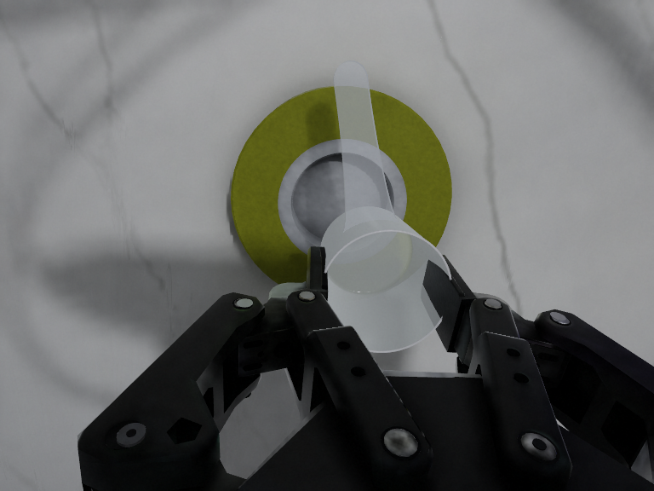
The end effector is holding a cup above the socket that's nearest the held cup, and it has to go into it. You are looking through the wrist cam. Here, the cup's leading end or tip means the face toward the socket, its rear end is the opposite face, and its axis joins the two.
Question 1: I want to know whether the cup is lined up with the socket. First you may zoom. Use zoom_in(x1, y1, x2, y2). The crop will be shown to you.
zoom_in(200, 90, 500, 390)
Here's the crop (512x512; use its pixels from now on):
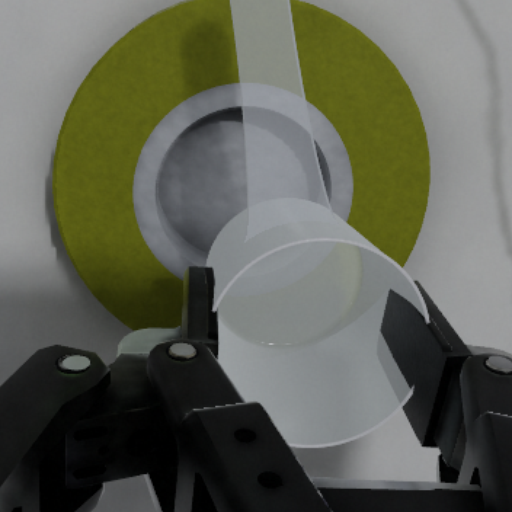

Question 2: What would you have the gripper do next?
Swing the cup's rear end 4 deg farther from the camera, pivoting on its leading end. Move the cup 3 mm left and 21 mm closer to the camera. Then push it straight in.
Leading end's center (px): (283, 274)
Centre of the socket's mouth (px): (243, 195)
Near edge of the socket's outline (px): (214, 111)
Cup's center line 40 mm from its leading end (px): (310, 332)
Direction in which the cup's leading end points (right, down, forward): [-0.05, -0.30, 0.95]
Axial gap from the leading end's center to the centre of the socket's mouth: 12 mm
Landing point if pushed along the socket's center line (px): (277, 258)
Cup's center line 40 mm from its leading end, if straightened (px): (309, 344)
